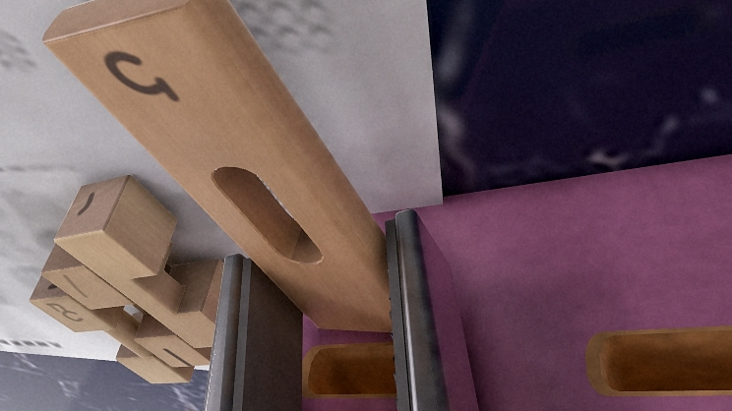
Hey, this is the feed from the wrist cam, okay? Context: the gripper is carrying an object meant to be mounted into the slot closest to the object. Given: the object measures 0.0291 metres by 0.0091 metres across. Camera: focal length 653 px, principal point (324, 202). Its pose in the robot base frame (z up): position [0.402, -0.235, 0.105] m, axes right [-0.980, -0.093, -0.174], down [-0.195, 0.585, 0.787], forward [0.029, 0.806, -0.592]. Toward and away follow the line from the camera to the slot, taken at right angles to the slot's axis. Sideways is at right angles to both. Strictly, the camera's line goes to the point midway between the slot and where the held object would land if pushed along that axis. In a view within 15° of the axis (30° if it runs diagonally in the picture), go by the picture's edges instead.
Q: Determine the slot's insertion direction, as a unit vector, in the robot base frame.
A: [-0.52, 0.85, 0.00]

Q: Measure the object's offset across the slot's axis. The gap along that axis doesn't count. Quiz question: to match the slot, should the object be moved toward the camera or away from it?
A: Toward it

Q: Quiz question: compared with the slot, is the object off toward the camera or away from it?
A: Away from it

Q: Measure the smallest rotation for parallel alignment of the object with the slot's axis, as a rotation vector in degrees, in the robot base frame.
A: [1, 1, 0]

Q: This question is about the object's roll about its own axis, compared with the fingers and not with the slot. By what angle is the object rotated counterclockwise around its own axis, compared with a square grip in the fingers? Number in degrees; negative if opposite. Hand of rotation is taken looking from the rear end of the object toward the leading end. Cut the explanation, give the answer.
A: -14.4

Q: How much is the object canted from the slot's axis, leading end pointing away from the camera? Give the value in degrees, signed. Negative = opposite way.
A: +1.1

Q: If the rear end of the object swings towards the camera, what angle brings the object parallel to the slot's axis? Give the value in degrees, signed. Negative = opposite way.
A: -1.1

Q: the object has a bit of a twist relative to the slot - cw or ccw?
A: cw

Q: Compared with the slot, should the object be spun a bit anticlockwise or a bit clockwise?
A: anticlockwise
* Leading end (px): (371, 314)
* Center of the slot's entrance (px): (371, 369)
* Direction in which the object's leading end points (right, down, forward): [0.43, 0.59, 0.69]
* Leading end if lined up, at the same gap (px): (367, 365)
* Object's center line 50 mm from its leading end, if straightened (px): (264, 179)
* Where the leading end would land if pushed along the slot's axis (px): (374, 318)
